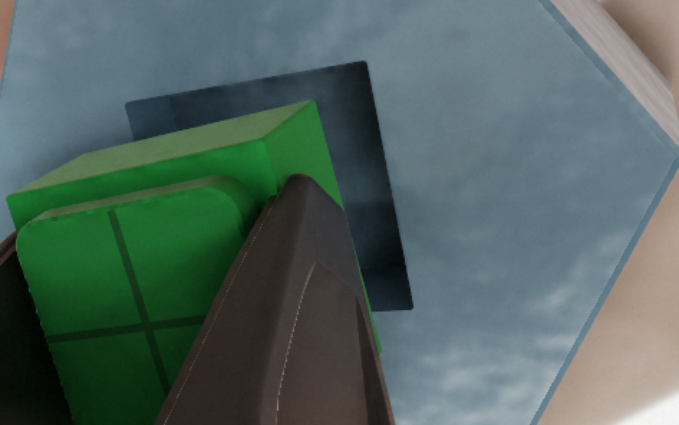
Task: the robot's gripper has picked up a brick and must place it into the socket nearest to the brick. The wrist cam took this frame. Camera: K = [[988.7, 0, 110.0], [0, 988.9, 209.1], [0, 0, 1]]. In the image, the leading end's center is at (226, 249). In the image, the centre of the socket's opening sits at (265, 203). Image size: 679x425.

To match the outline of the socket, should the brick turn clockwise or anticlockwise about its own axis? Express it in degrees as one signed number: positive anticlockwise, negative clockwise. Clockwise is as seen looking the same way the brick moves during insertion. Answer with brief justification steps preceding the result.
Across its leading end, its midline runs from (190, 128) to (260, 365)
Matched to the socket, that would run from (199, 126) to (251, 366)
So it's rolled about 4° anticlockwise
Answer: -4

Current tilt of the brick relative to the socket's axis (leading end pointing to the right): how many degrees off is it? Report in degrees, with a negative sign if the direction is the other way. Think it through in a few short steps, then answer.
Leading end at (226, 249)
20 mm back along its center line: (163, 311)
If it were straight, that would be at (166, 321)
The difference has a component of 3.5 px to the left
At about 8.84 px/mm, that's 3.5 / 8.84 = 0.4 mm
Its back end leans asin(0.4 / 20) = 1° that way, so its leading end points to the right
Answer: 1

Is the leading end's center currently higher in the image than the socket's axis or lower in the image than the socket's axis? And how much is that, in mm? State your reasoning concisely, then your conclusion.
Leading end at (226, 249), socket at (265, 203)
Gap along the axis ≈ 9.7 mm
Pushed straight in, it lands at (249, 221)
Its miss has a component of 20.7 px toward the bottom of the picture
Scale that way ≈ 6.99 px/mm
Offset = 20.7 / 6.99 = 3.0 mm
Answer: 3.0 mm lower

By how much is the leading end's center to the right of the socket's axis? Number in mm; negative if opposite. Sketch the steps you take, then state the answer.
Leading end at (226, 249), socket at (265, 203)
Gap along the axis ≈ 9.7 mm
Pushed straight in, it lands at (249, 221)
Its miss has a component of 14.3 px to the left
Scale that way ≈ 7.42 px/mm
Offset = 14.3 / 7.42 = 1.9 mm
Answer: -1.9

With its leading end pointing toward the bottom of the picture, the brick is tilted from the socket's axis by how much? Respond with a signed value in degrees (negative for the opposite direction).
3

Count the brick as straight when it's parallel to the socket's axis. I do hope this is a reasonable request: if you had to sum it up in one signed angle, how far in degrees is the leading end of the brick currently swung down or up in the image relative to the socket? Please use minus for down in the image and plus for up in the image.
-3°

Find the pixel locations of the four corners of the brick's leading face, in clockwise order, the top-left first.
(81, 154), (314, 98), (383, 353), (151, 376)

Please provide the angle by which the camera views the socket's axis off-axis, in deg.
27

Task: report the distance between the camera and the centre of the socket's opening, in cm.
13.1 cm

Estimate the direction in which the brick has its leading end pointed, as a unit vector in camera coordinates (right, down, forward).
[0.44, -0.30, 0.85]
